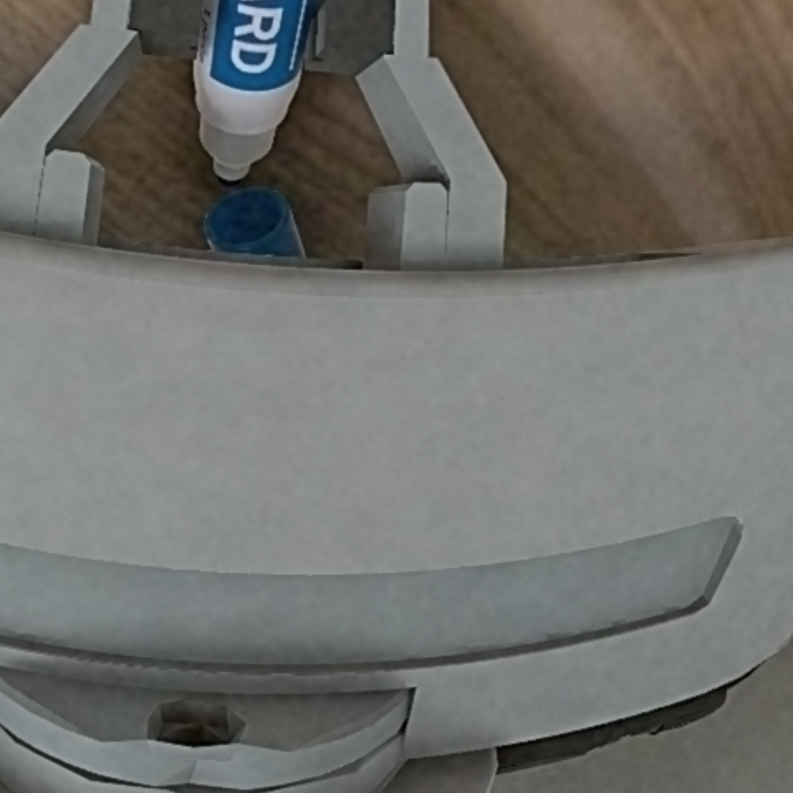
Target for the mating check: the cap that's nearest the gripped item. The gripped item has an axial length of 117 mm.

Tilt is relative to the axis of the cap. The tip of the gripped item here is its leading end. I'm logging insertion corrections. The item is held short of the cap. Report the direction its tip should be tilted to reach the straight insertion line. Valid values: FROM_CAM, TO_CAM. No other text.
TO_CAM
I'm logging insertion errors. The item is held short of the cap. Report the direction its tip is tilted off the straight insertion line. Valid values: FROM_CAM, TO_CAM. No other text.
FROM_CAM
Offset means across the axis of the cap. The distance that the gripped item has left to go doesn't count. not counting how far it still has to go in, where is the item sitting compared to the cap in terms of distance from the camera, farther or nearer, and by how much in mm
nearer, 1.4 mm
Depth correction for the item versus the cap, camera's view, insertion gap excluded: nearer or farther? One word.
farther
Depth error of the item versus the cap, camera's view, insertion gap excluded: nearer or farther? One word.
nearer
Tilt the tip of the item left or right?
Right
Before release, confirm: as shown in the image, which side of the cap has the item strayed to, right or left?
Left
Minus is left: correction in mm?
1.3 mm
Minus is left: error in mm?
-1.3 mm
